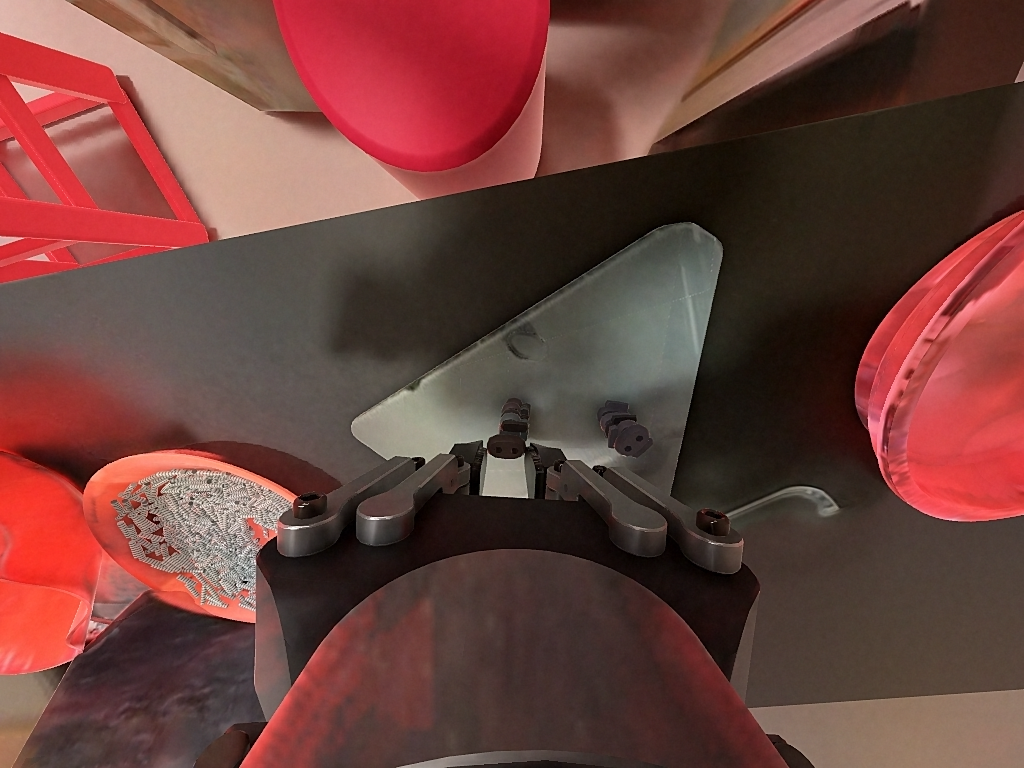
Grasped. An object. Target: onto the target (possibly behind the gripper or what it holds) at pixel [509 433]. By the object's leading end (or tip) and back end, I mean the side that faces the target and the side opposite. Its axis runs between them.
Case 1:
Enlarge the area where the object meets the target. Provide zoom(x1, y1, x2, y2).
zoom(450, 410, 550, 510)
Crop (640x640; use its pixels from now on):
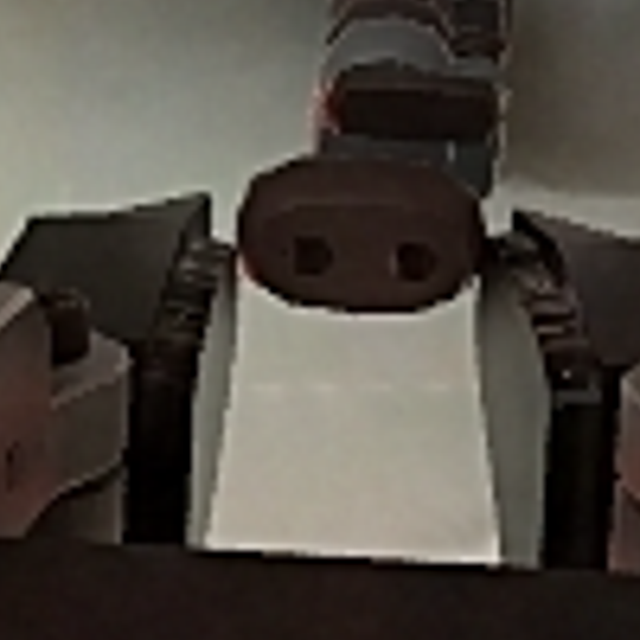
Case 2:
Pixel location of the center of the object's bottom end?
[361, 208]
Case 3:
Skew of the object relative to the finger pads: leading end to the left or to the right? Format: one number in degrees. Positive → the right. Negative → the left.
-1
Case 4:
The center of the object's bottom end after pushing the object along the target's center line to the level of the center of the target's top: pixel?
[363, 149]
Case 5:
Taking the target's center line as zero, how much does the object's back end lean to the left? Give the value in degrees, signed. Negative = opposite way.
-1
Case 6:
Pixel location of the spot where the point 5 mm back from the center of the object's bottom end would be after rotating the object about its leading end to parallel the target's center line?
[360, 242]
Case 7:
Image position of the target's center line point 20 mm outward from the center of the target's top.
[380, 277]
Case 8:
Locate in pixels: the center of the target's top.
[383, 147]
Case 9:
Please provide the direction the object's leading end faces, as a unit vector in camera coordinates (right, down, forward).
[-0.01, -0.44, 0.90]
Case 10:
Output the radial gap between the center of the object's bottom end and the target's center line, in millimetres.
1.9
